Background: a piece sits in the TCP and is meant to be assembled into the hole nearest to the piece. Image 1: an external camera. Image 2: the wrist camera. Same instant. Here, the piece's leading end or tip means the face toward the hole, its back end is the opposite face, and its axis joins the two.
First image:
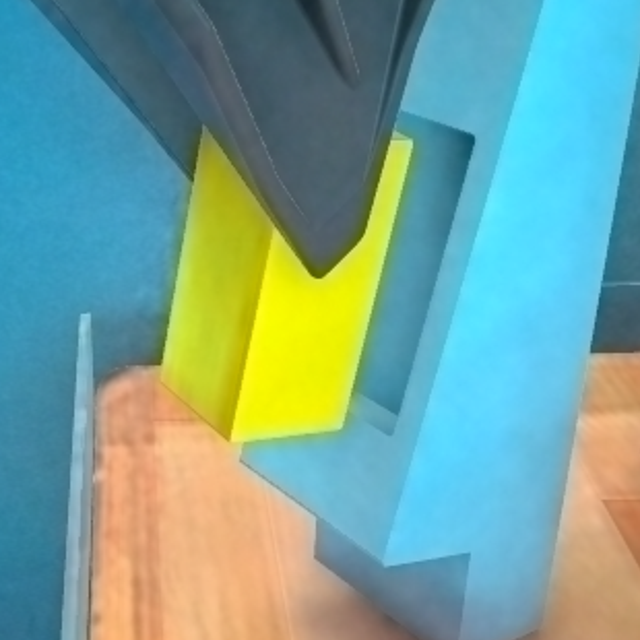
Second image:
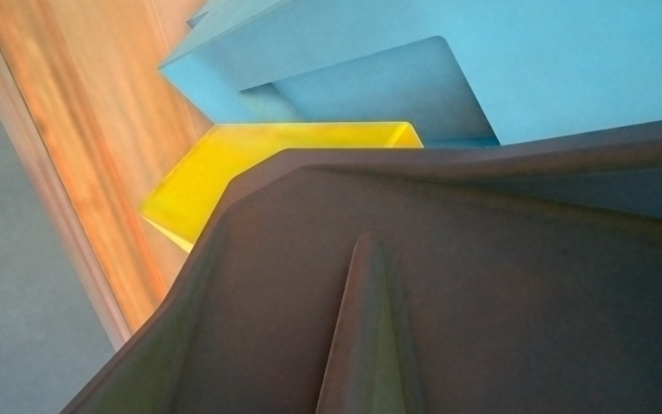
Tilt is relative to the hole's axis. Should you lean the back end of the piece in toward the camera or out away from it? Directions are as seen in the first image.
toward
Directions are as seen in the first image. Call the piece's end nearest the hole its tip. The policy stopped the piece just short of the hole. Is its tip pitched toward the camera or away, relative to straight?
Its tip is pitched toward the camera.
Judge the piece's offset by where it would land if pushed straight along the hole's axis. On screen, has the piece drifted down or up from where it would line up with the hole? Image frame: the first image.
Up
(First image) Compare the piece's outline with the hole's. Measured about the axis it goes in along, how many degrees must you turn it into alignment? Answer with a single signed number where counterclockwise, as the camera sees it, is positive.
+2 degrees
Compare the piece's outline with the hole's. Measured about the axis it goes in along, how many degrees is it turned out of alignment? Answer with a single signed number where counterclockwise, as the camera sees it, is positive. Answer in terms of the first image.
-2 degrees
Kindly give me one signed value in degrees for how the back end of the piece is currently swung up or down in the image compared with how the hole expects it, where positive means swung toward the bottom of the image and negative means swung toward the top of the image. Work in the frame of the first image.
+2°
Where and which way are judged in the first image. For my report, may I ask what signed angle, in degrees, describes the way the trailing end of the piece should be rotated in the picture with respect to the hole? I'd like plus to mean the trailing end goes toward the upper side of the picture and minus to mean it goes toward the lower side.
+2°
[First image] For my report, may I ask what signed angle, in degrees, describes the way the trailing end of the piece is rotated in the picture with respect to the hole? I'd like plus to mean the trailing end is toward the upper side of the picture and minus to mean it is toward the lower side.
-2°
